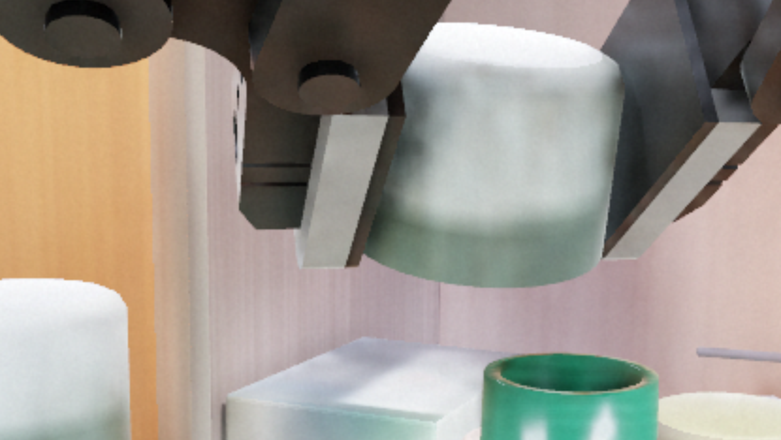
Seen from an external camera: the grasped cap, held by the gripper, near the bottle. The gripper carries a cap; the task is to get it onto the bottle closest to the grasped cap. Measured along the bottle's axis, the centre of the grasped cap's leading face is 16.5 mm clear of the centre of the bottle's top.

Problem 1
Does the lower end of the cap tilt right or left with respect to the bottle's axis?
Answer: Left
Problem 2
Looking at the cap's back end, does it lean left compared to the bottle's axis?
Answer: No
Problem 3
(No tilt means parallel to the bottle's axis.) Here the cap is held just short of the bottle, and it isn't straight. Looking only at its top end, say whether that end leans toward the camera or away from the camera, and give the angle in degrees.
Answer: Toward the camera, 13°
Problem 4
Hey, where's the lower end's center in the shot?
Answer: [477, 238]
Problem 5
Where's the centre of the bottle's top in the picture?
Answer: [571, 372]
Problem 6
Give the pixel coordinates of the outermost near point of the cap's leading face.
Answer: [467, 286]
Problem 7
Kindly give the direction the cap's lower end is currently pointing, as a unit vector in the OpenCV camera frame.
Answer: [-0.12, 0.92, 0.38]
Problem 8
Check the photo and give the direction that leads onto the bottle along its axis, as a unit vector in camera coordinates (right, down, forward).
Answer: [-0.04, 0.99, 0.16]
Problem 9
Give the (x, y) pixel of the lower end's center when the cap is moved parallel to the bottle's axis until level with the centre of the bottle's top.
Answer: [474, 367]
